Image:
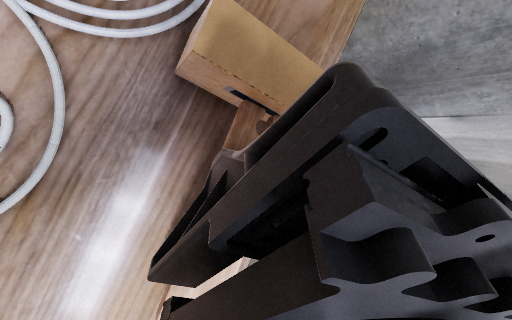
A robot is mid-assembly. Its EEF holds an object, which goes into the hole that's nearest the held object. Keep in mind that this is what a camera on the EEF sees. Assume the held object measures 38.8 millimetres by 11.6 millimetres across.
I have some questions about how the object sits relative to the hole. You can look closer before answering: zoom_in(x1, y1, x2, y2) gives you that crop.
zoom_in(200, 30, 340, 170)
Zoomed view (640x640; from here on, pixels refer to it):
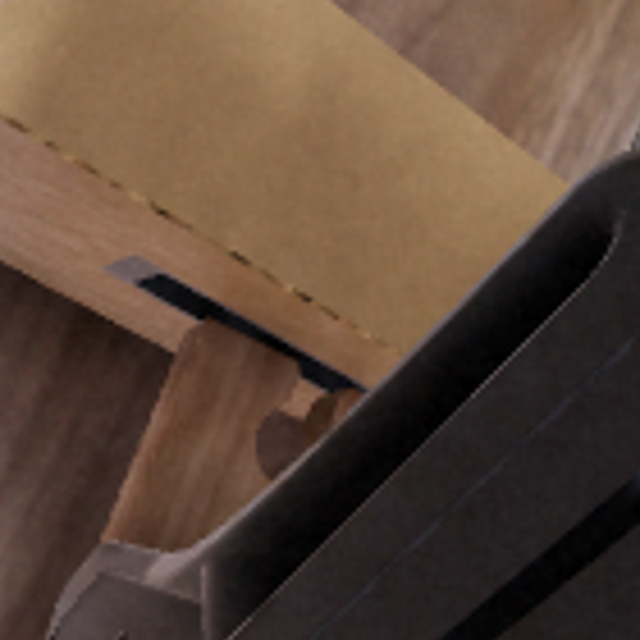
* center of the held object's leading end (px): (310, 378)
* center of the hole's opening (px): (260, 341)
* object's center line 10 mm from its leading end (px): (286, 439)
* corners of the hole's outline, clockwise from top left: (131, 282), (162, 272), (382, 398), (341, 399)
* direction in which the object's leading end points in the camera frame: [0.36, -0.93, 0.07]
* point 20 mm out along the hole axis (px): (209, 464)
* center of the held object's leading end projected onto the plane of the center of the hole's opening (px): (315, 365)
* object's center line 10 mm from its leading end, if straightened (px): (285, 439)
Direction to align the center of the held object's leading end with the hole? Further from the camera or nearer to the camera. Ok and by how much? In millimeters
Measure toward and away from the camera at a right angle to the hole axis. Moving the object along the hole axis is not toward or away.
Unclear from this view: somewhere between 8.0 mm nearer and 4.0 mm further. A closer look or another angle would help.
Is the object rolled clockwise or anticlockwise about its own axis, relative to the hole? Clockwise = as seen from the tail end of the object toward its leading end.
anticlockwise
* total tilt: 1.9 degrees
